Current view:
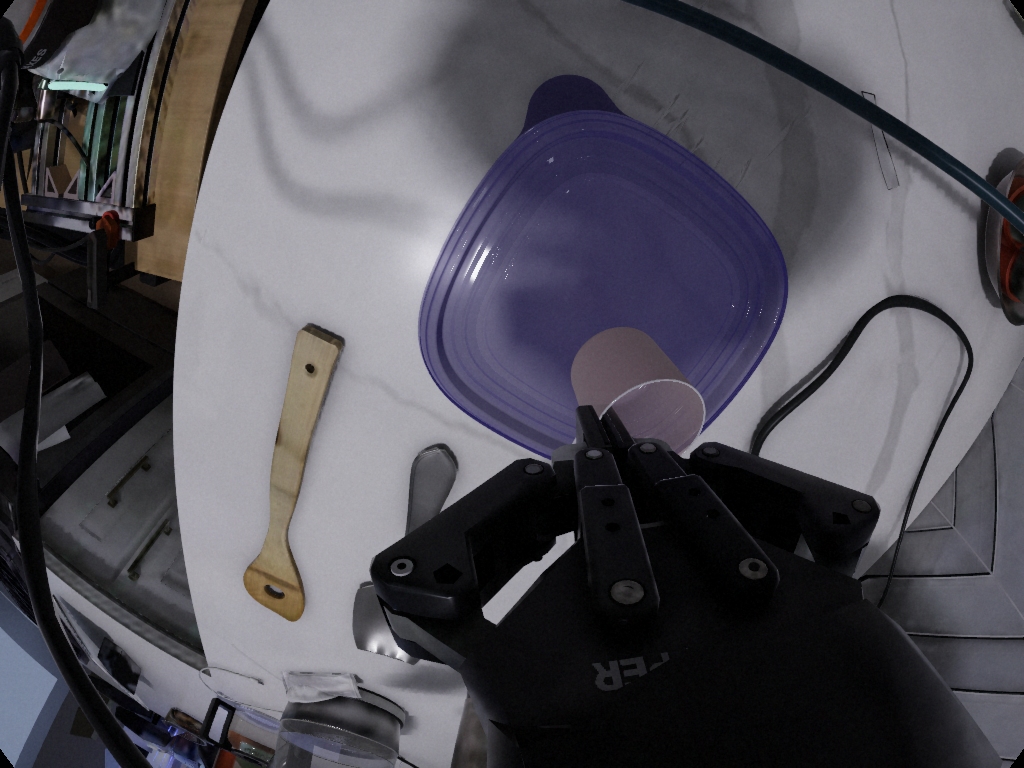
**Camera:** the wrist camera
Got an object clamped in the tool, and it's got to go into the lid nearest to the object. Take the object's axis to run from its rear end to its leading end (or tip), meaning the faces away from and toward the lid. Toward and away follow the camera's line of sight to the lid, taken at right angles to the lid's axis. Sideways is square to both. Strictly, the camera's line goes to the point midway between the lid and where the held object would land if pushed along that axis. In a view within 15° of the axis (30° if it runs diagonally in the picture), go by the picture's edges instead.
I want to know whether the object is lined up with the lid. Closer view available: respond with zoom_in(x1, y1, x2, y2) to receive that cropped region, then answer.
zoom_in(340, 30, 930, 620)
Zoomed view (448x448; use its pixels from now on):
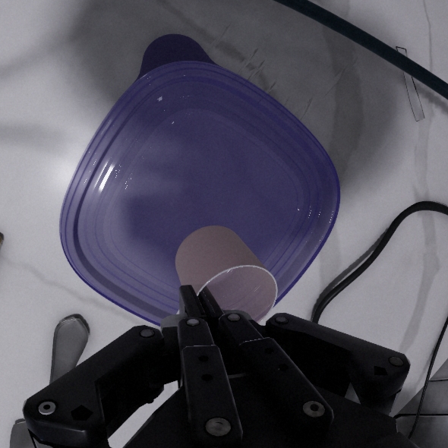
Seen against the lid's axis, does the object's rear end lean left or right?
Right
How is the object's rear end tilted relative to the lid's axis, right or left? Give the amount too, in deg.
Right, 2°
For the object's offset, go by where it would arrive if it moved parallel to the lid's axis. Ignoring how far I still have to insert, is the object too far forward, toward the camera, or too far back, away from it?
It's too far back.
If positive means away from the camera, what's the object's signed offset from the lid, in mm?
+17.1 mm
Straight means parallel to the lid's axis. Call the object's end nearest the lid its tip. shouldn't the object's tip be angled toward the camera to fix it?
no
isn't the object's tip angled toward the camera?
yes
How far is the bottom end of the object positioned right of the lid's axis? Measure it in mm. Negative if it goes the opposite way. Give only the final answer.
-12.0
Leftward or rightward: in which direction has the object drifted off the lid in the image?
Leftward
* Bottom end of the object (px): (208, 255)
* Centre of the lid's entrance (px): (211, 221)
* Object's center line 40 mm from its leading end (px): (230, 295)
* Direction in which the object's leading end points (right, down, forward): [-0.11, -0.55, 0.83]
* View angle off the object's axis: 37°
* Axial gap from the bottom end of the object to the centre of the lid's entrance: 4.3 mm
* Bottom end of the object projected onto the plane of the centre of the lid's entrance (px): (207, 252)
